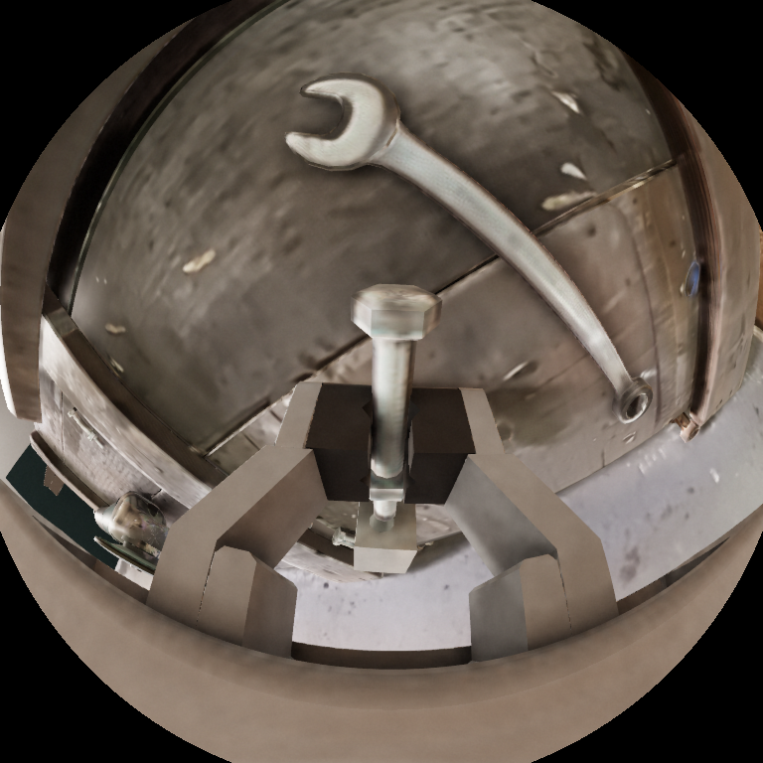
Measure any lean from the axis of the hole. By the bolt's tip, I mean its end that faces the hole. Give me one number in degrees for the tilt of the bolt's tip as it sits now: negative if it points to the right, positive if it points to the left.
-4°
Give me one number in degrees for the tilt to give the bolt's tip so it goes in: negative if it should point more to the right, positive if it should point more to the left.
+4°
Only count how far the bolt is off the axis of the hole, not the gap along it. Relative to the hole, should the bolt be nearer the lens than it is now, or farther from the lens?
Nearer
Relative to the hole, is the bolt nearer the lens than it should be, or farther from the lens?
Farther
